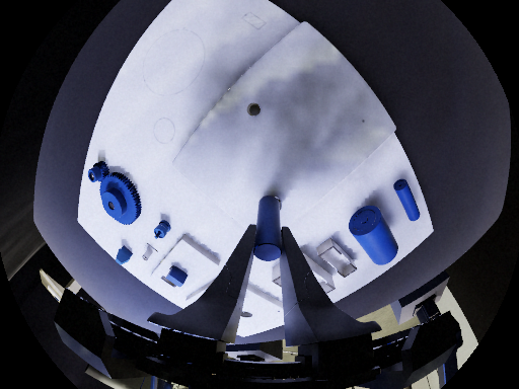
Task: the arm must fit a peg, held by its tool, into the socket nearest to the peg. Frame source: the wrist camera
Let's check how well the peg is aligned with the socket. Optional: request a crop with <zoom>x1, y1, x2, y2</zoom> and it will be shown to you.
<zoom>190, 160, 300, 270</zoom>
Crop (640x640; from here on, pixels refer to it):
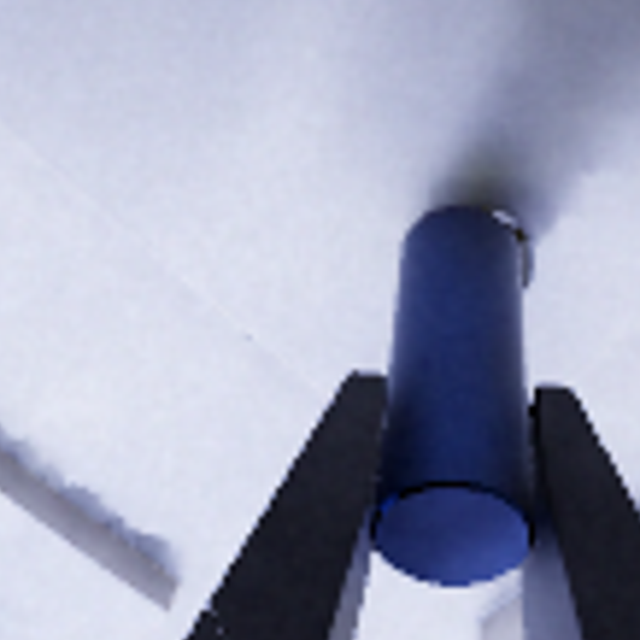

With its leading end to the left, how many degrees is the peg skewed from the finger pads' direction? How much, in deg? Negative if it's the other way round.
-1
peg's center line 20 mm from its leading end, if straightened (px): [456, 335]

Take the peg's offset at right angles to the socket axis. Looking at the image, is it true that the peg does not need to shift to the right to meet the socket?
No

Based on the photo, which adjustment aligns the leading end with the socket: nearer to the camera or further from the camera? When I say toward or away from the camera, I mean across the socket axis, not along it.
further

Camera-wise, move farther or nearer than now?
Farther

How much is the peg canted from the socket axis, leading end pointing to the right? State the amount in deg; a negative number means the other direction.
0
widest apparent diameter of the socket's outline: 124 px
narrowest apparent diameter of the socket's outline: 108 px
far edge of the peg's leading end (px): [458, 302]
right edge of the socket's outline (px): [534, 265]
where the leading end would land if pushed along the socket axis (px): [460, 249]
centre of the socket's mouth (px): [472, 263]
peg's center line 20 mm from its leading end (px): [456, 349]

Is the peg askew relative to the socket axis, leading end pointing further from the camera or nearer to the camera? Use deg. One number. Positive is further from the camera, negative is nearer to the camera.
-6

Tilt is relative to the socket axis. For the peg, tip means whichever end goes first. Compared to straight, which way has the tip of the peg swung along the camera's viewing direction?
Toward the camera
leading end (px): [460, 254]
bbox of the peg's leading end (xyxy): [400, 203, 519, 302]
